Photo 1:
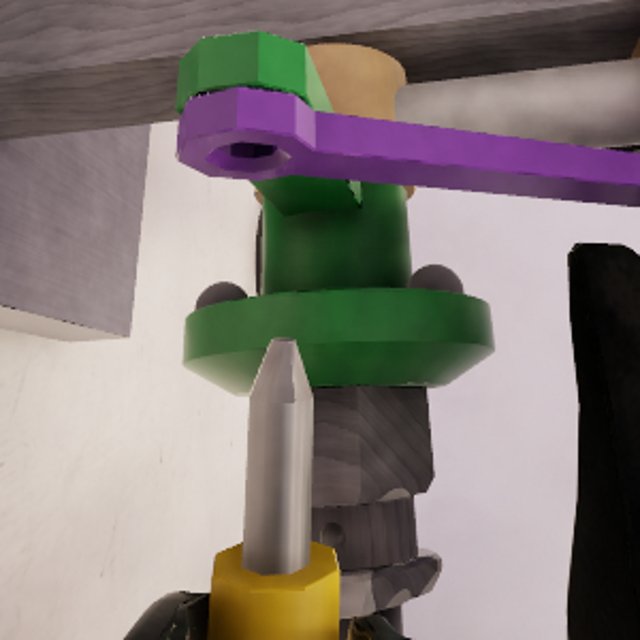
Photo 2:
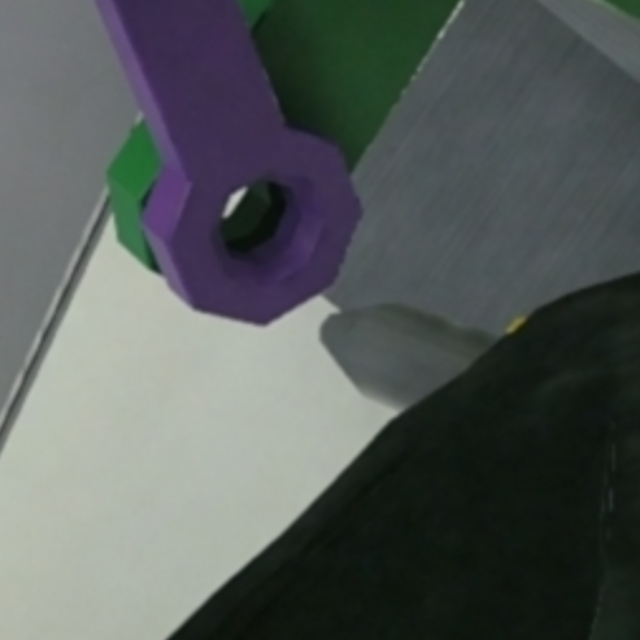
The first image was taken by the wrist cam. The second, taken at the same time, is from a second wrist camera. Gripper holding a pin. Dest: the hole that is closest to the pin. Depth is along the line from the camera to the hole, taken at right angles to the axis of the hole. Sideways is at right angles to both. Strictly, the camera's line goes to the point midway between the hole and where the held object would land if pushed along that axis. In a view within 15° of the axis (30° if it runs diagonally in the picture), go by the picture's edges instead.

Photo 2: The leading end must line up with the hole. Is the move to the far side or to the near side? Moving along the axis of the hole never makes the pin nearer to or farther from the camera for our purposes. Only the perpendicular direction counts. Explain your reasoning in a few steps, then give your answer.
Photo 2: leading end at (331, 330), hole at (267, 227)
Photo 1: leading end at (283, 338), hole at (248, 157)
Let g be the gap along the axis, d the offset away from photo 2's camera, and s the offset downward in photo 2
s ≈ 3.5 mm
In photo 2 it looks 8.6 mm out along the axis: 0.56 g + 0.83 d - 0.02 s = 8.6
In photo 1 it looks 20.4 mm out along the axis: 0.94 g + 0.08 d - 0.34 s = 20.4
Solving: g = 23.4 mm, d = -5.4 mm
Answer: Far side
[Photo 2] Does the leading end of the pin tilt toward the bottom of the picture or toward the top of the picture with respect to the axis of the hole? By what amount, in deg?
Down, 11 deg
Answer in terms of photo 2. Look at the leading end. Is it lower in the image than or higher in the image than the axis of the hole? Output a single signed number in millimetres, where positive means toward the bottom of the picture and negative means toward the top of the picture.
3.5
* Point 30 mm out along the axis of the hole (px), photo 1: (241, 404)
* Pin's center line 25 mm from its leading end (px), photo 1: (274, 592)
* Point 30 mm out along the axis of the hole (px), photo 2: (445, 358)
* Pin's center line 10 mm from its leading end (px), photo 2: (417, 362)
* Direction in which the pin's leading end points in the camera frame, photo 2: [-0.67, -0.20, 0.72]
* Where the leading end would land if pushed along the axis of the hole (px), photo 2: (201, 228)
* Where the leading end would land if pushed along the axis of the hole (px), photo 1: (284, 145)
